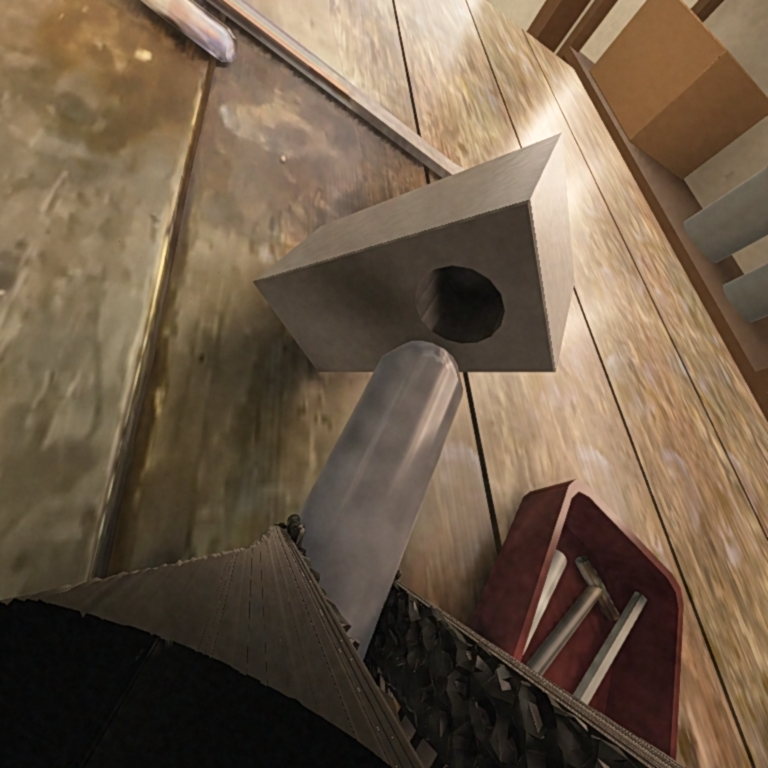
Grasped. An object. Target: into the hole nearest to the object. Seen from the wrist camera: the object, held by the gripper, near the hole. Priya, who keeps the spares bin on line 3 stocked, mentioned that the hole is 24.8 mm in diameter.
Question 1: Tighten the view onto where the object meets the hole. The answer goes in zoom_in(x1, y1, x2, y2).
zoom_in(160, 150, 610, 600)
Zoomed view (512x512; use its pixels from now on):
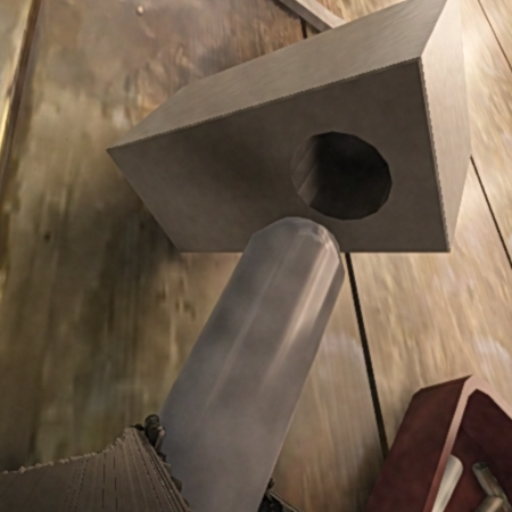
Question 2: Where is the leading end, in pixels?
(307,235)
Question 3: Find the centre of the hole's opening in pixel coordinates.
(338,179)
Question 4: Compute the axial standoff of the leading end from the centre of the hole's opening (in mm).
13 mm
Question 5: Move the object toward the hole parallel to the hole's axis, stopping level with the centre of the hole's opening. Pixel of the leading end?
(324,203)
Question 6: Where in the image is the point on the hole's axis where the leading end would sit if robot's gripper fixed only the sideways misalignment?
(320,212)
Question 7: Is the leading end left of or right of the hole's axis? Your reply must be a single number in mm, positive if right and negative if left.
0
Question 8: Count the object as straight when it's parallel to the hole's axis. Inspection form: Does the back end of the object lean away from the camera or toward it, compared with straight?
The back end leans 10.1° away from the camera.
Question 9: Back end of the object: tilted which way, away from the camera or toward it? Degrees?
Away from the camera, 10.1°
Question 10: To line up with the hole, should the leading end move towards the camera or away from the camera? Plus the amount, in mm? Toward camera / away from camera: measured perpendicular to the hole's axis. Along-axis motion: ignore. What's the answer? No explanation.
Towards, 9 mm
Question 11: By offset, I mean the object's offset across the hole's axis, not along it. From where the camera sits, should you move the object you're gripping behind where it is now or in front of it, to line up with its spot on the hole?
In front
